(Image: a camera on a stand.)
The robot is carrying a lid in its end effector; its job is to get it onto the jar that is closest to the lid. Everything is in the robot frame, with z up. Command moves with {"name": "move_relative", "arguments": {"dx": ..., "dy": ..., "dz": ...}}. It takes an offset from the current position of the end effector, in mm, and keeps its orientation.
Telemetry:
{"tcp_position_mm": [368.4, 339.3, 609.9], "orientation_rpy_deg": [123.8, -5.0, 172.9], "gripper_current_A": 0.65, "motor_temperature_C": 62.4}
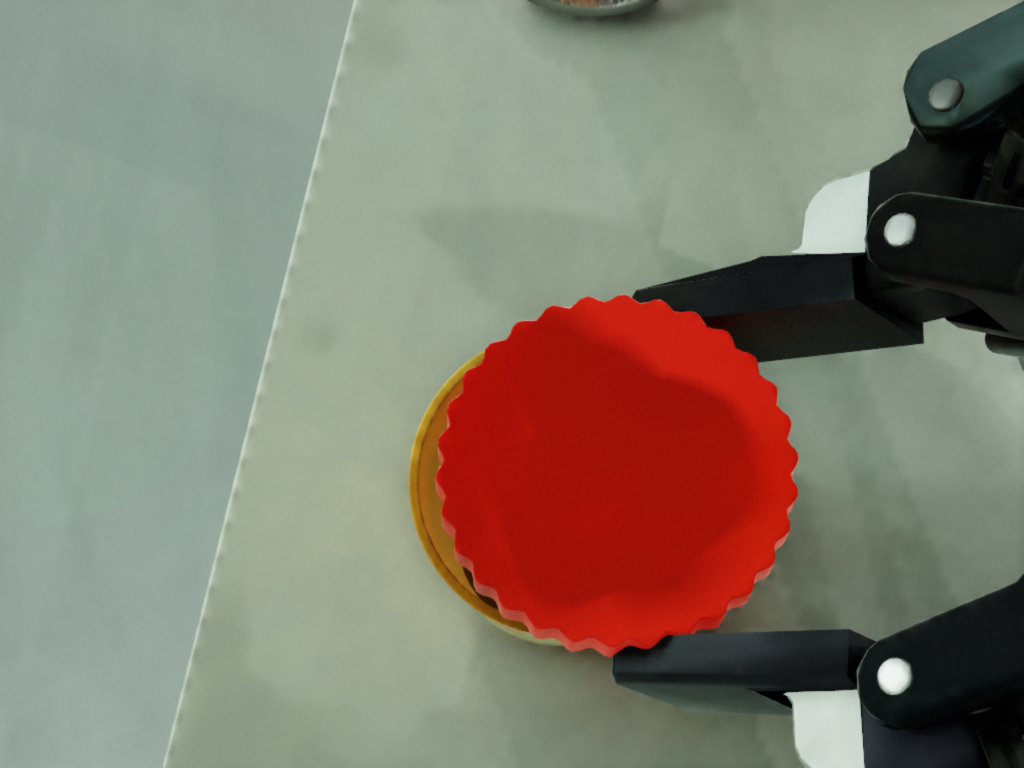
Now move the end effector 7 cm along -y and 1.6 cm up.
{"name": "move_relative", "arguments": {"dx": 0.0, "dy": -70.0, "dz": 16.0}}
